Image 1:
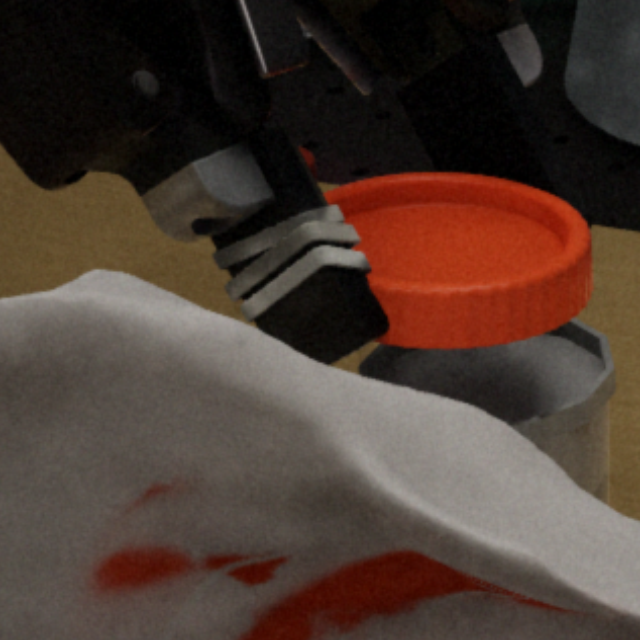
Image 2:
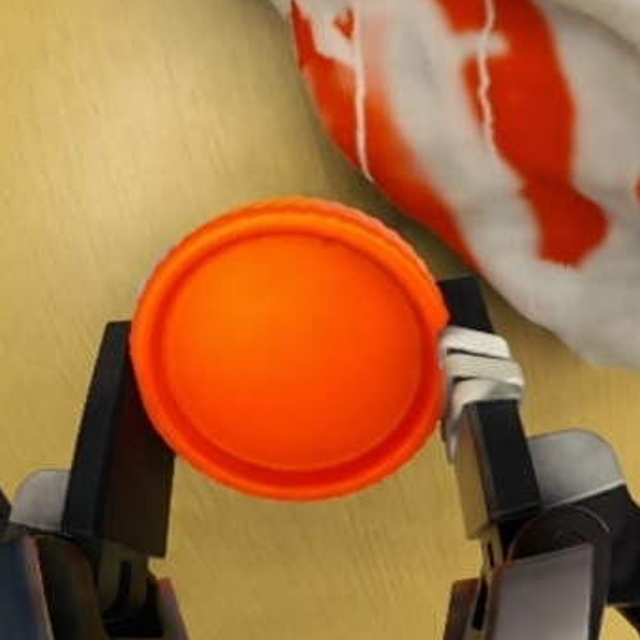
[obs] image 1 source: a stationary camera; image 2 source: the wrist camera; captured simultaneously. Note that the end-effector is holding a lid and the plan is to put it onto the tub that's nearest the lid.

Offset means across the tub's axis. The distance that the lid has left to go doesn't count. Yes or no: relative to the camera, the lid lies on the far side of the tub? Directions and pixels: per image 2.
No
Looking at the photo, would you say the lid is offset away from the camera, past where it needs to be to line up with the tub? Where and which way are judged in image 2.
No
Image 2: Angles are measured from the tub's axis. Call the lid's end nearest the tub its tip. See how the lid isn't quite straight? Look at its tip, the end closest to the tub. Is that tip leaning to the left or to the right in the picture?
Right
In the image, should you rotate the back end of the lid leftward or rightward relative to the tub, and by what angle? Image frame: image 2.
Rightward, 7°
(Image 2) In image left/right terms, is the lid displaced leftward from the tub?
No
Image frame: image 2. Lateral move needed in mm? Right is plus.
-12 mm
